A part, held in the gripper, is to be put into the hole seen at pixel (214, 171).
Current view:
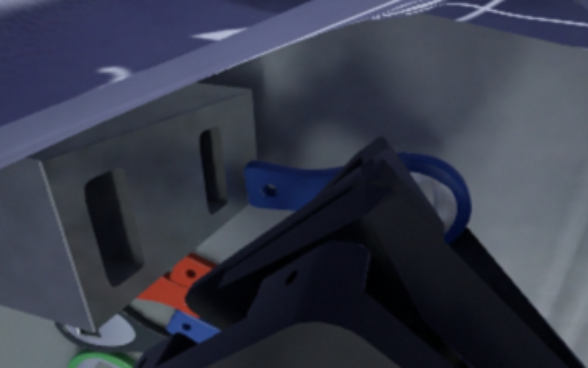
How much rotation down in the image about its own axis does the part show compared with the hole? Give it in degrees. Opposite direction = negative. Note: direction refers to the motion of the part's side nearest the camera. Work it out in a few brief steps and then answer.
Across its leading end, its midline runs from [243, 163] to [249, 201]
Matched to the hole, that would run from [245, 161] to [247, 204]
So it's rolled about 11° down in the image
Final answer: +11

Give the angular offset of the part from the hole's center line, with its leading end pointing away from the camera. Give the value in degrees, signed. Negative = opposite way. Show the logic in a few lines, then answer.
If it were straight, the part would be seen about 60° from end-on
It's seen about 67° from end-on
Its rear end leans 67 - 60 = 7° away from the camera, so its leading end points towards the camera
Final answer: -7

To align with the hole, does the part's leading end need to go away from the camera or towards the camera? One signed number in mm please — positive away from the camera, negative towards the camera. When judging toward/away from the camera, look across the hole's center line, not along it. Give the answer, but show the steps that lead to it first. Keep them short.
Leading end at [246, 183], hole at [214, 171]
Gap along the axis ≈ 1.7 mm
Pushed straight in, it lands at [243, 182]
Its miss has a component of 30.4 px away from the camera
Scale that way ≈ 1.42 px/mm
Offset = 30.4 / 1.42 = 21.4 mm
Final answer: -21.4

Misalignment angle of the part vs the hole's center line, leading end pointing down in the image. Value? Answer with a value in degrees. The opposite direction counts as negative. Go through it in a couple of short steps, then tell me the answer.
Leading end at [246, 183]
50 mm back along its center line: [361, 199]
If it were straight, that would be at [358, 202]
The difference has a component of 3.4 px up in the image
At about 2.44 px/mm, that's 3.4 / 2.44 = 1.4 mm
Its rear end leans asin(1.4 / 50) = 2° that way, so its leading end points down in the image
Final answer: +2

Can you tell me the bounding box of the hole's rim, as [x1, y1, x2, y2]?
[197, 124, 228, 217]

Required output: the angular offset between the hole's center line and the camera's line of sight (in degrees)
55

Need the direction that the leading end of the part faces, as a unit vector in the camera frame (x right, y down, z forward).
[-0.99, -0.14, 0.09]

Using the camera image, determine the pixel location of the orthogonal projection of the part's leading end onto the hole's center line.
[218, 172]

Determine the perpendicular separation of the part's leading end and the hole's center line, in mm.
21.7
